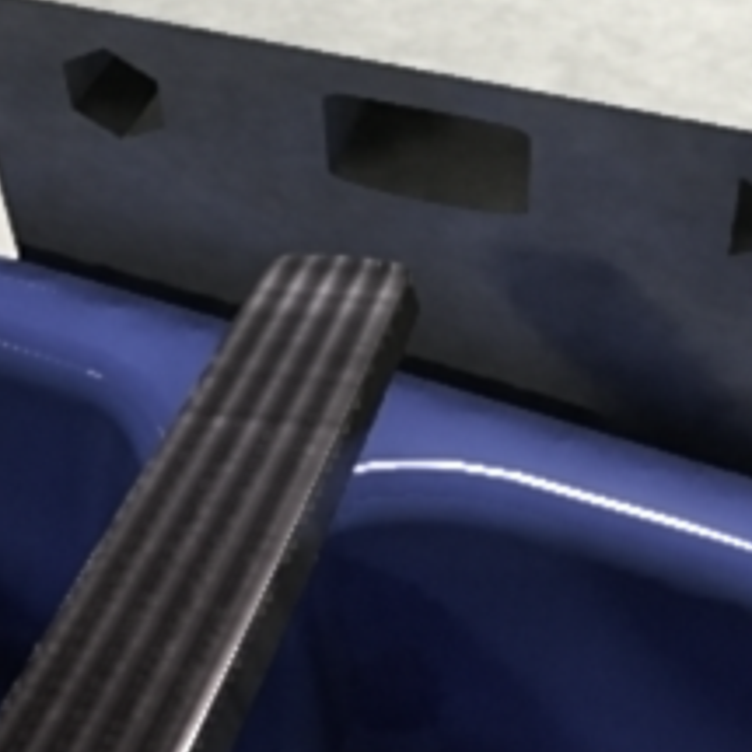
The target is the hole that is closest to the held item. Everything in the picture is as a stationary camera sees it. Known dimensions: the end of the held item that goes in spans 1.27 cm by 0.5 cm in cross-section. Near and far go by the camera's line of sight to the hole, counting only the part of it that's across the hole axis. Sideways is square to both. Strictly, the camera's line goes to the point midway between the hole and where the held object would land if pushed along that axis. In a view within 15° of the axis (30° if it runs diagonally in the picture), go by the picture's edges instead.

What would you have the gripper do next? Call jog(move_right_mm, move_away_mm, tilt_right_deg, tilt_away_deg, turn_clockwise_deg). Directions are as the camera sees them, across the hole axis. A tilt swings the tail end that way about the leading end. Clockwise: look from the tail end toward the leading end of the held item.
jog(1.2, 1.6, 1, -1, 11)
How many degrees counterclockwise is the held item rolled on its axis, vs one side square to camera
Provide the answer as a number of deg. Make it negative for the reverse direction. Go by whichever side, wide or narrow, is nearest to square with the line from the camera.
33
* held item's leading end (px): (349, 276)
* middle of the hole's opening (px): (426, 156)
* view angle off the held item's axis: 51°
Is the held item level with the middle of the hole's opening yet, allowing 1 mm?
no
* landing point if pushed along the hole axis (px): (419, 137)
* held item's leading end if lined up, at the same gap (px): (358, 296)
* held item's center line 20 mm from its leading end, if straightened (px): (242, 490)
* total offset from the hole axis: 2.0 mm
